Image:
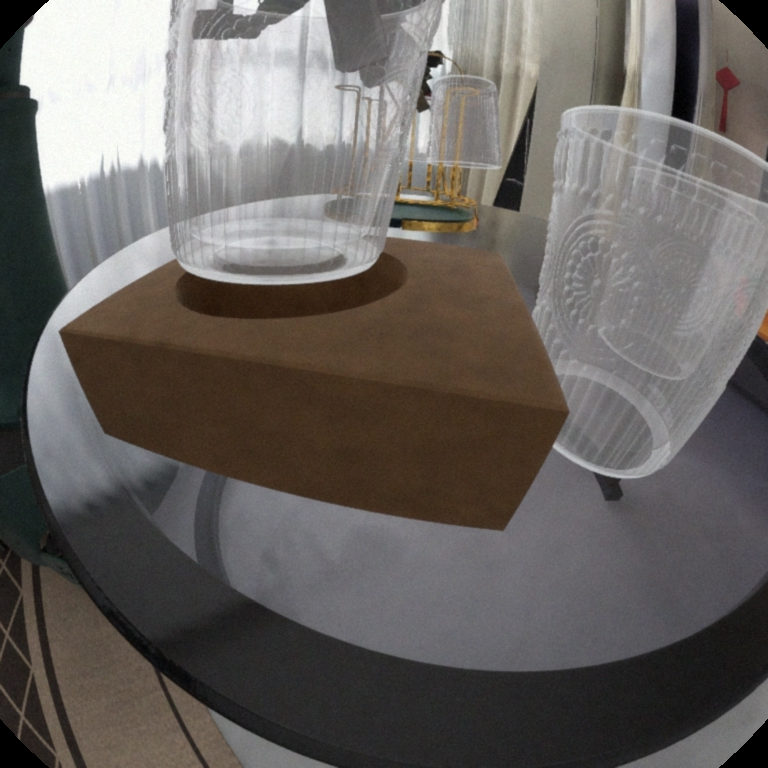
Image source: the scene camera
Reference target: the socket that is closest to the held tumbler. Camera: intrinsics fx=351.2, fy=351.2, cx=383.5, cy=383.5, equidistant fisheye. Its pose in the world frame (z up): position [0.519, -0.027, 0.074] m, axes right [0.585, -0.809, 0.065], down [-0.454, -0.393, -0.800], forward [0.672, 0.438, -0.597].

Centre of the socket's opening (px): (290, 267)
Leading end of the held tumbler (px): (277, 255)
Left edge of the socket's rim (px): (177, 280)
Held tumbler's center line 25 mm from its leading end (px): (281, 179)
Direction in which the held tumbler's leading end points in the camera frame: [-0.14, 0.81, 0.57]
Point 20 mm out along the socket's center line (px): (288, 204)
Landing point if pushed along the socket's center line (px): (277, 261)
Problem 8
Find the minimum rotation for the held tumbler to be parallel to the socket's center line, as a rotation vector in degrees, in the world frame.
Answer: [-3, -4, 0]
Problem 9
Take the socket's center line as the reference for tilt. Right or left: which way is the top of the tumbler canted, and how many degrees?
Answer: Right, 5 degrees
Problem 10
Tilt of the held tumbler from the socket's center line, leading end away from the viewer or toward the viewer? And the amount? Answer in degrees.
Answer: 1 degree toward
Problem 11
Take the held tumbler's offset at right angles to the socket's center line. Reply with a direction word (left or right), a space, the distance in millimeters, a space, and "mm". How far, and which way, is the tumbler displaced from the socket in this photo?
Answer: left 4 mm
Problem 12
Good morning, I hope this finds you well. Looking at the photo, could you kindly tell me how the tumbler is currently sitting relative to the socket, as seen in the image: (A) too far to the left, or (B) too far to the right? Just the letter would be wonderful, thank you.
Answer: A
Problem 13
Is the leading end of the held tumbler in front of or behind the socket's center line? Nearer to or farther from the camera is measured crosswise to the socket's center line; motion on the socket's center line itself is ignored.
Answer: Behind
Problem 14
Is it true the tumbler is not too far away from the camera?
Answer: No
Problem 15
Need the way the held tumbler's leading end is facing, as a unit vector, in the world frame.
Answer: [-0.07, 0.05, -1.00]
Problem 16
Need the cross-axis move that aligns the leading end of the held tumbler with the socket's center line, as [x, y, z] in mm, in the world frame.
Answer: [-1.8, -8.7, 0.0]
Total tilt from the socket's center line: 5 degrees
